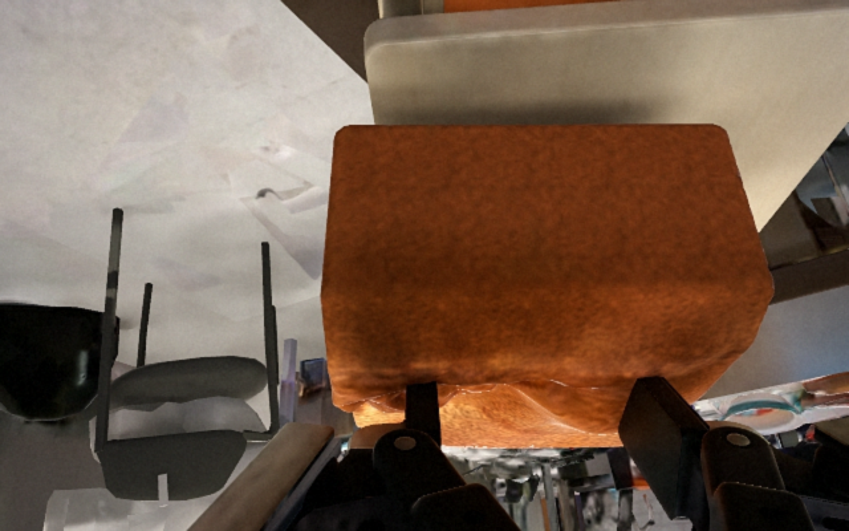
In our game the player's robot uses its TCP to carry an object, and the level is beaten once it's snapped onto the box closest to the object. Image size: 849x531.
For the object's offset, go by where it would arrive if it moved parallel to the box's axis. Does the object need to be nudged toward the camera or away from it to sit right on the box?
Away from it

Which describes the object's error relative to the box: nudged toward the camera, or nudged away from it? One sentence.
It's nudged toward the camera.

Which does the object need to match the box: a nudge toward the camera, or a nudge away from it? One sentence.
It needs a nudge away from the camera.

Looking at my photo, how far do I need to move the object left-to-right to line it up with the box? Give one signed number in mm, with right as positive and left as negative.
+31.9 mm

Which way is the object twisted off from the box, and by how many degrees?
Clockwise, 3°

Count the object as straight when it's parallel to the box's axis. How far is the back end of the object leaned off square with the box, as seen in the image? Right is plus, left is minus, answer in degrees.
-2°

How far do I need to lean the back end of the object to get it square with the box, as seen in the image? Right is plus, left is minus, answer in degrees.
2°
